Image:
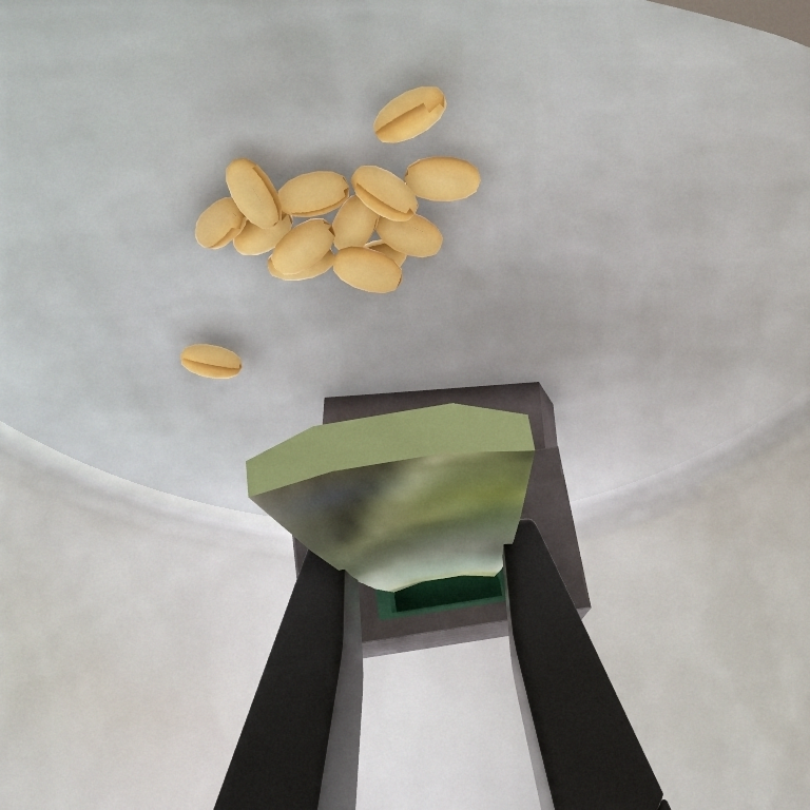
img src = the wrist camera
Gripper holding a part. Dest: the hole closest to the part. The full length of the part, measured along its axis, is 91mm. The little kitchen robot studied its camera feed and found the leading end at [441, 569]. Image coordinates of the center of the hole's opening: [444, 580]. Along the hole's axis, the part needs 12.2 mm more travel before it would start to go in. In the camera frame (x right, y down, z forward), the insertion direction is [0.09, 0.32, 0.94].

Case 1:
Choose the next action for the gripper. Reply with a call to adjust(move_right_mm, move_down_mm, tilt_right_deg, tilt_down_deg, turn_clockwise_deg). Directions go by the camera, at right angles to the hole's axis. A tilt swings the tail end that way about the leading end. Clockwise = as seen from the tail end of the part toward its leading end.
adjust(-0.1, 0.0, 0, -2, 0)
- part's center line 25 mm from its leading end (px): [433, 549]
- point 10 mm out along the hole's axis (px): [441, 572]
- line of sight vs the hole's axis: 9°
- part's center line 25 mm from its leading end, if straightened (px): [433, 542]
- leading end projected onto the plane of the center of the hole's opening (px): [445, 580]
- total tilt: 2°
